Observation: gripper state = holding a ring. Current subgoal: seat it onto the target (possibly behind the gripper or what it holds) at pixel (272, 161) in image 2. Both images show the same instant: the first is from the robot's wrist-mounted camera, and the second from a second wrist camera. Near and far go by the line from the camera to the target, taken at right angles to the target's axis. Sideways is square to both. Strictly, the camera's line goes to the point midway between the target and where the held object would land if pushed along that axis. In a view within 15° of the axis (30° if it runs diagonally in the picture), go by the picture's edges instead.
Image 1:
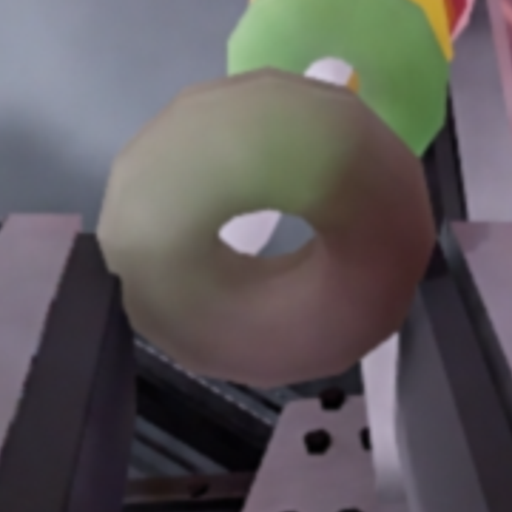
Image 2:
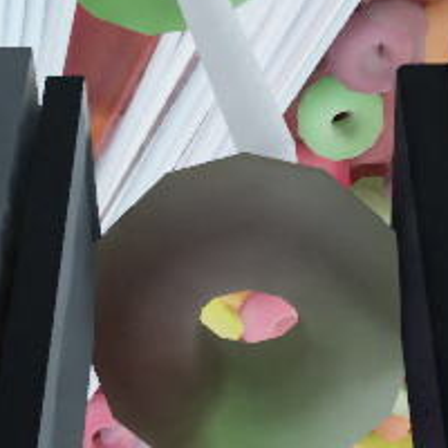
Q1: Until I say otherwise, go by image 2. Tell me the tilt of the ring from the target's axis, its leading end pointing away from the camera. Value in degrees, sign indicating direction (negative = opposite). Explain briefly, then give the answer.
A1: Leading end at (249, 281)
10 mm back along its center line: (249, 382)
If it were straight, that would be at (295, 401)
The difference has a component of 30.1 px nearer to the camera
At about 14.72 px/mm, that's 30.1 / 14.72 = 2.0 mm
Its tail end leans asin(2.0 / 10) = 12° that way, so its leading end points further from the camera
=> 12

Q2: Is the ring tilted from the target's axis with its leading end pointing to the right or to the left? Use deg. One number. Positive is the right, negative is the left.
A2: 10

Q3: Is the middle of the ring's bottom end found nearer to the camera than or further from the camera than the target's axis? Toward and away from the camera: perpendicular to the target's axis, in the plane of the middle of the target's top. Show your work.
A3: Image 2: leading end at (249, 281), target at (272, 161)
Image 1: leading end at (266, 197), target at (240, 234)
Let g be the gap along the axis, d the offset away from image 2's camera, and s the offset to the right in image 2
s ≈ -3.8 mm
In image 2 it looks 5.5 mm out along the axis: 0.6 g + 0.8 d + 0.03 s = 5.5
In image 1 it looks -2.5 mm out along the axis: 0.46 g - 0.64 d + 0.62 s = -2.5
Solving: g = 4.6 mm, d = 3.5 mm
=> Further

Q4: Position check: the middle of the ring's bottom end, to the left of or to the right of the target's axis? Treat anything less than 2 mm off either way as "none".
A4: Left
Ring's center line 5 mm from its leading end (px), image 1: (267, 246)
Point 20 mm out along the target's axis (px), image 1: (145, 397)
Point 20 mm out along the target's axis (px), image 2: (378, 396)
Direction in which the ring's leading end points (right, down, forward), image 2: [0.05, -0.37, 0.93]
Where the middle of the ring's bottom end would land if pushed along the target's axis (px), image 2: (230, 233)
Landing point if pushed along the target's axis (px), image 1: (283, 168)

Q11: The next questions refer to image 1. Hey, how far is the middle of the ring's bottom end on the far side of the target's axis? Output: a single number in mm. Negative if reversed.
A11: -5.2
